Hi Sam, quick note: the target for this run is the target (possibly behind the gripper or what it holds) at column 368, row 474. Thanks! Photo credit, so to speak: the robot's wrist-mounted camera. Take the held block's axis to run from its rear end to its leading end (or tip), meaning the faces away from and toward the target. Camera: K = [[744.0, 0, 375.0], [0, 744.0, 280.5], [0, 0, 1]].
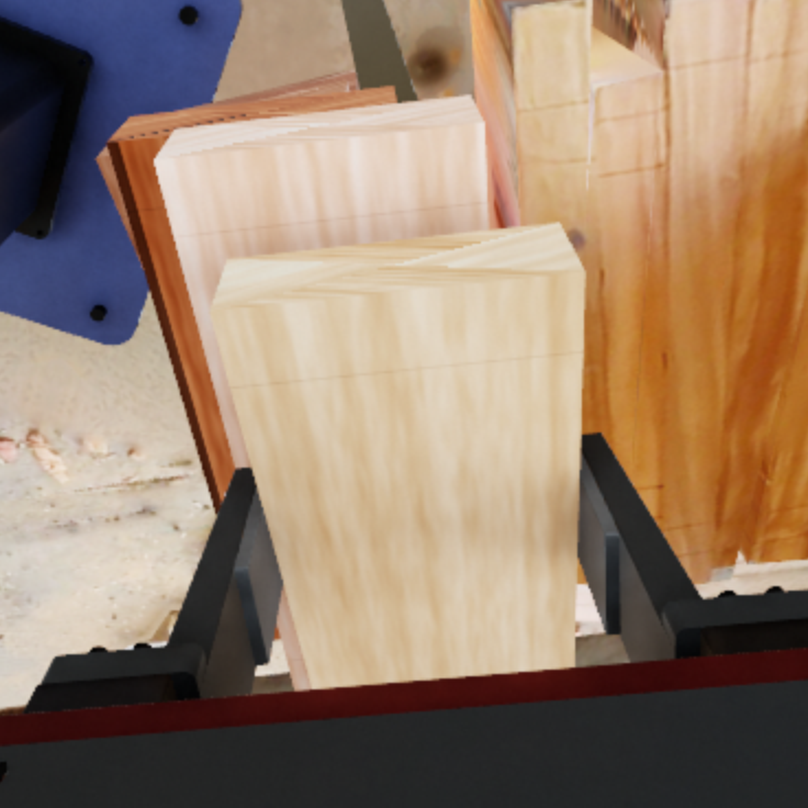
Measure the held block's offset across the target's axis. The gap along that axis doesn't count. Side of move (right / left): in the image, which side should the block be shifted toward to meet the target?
Left
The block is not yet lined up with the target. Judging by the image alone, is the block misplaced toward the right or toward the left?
Toward the right
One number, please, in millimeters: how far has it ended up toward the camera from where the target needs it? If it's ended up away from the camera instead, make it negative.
-20.1 mm
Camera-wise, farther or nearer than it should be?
Farther
